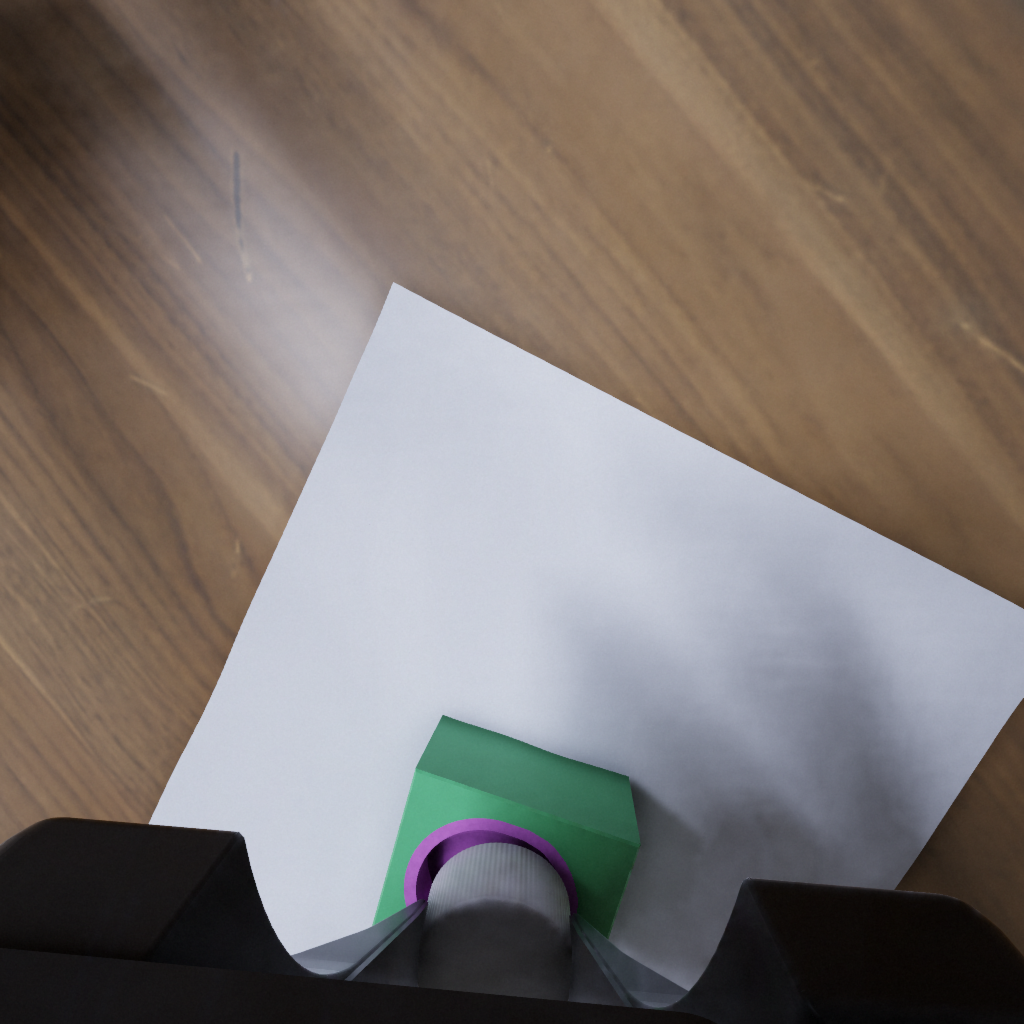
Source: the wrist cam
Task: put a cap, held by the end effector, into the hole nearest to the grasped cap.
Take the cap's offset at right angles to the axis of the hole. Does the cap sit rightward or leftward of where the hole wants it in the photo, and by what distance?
Rightward, 3.6 mm

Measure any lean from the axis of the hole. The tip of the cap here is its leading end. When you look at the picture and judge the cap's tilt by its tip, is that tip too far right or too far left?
The tip is too far left.
